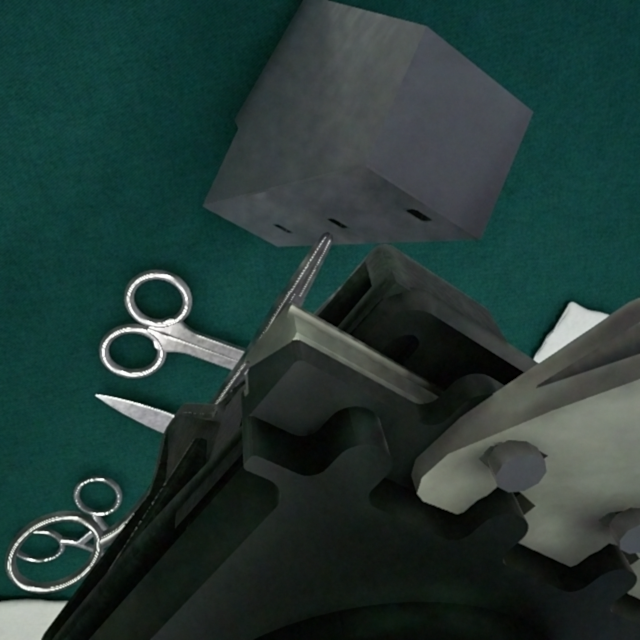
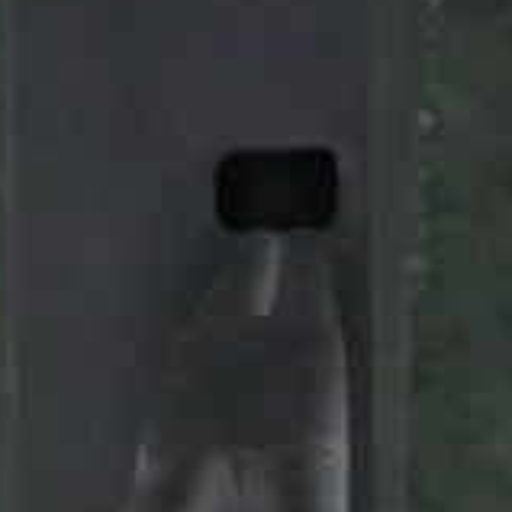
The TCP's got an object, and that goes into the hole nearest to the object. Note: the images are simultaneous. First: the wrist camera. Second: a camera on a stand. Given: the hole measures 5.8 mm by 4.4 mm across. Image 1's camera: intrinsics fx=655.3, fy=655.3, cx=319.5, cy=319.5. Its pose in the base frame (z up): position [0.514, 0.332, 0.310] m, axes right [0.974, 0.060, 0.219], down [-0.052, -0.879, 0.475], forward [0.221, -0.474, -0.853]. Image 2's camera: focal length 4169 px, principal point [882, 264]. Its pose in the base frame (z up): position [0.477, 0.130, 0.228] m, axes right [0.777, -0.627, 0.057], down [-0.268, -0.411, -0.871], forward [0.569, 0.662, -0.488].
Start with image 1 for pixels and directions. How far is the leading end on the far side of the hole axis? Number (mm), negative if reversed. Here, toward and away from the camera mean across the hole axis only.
2
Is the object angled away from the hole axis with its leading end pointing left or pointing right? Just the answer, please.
Right
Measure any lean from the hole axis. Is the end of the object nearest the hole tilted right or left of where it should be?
right
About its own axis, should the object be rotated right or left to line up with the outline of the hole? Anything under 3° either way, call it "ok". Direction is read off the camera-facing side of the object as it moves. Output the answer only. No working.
ok
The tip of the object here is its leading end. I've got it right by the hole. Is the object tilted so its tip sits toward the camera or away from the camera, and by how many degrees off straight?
Tip toward the camera, 8°
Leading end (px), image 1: [329, 233]
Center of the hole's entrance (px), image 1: [337, 223]
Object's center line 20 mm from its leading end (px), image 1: [293, 293]
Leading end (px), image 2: [281, 250]
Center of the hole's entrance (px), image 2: [279, 197]
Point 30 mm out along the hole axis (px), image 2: [290, 236]
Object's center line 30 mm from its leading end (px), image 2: [247, 445]
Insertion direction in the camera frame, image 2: [-0.16, -0.06, 0.99]
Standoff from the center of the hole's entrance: 3 mm
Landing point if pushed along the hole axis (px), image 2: [280, 246]
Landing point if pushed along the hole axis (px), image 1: [334, 223]
